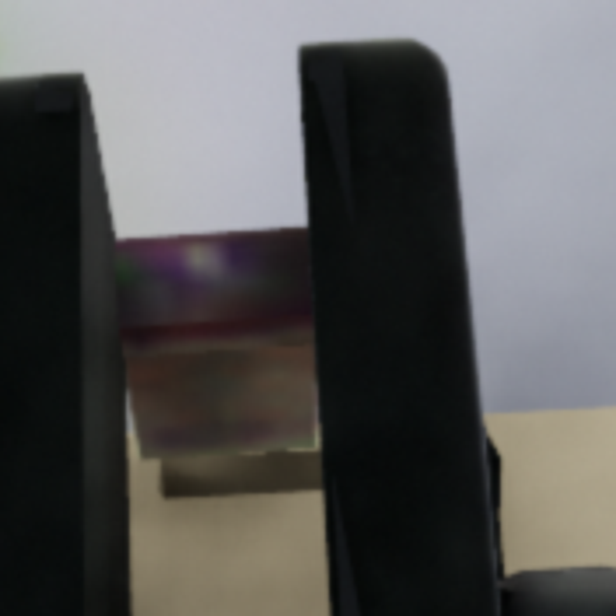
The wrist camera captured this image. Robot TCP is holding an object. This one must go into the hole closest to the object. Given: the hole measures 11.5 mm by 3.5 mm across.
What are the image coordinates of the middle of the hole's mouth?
[260, 473]
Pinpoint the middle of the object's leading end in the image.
[227, 440]
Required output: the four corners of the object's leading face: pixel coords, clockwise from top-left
[135, 430], [316, 417], [318, 450], [137, 463]
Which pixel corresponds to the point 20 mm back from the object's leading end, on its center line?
[213, 266]
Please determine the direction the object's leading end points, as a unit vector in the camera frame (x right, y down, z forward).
[-0.01, 0.47, 0.88]
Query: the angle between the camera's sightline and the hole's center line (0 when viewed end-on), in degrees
49 degrees
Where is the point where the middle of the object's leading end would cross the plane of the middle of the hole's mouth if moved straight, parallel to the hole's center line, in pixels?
[233, 500]
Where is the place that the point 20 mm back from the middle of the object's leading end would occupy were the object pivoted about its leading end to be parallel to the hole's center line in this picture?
[198, 142]
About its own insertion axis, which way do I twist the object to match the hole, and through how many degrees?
Clockwise, through 3 degrees.
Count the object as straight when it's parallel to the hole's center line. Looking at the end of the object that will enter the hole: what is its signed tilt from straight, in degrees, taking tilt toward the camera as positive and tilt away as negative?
-24°
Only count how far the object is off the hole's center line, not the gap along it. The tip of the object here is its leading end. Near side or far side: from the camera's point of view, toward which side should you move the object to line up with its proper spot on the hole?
Far side
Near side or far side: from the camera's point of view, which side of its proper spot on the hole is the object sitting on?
Near side
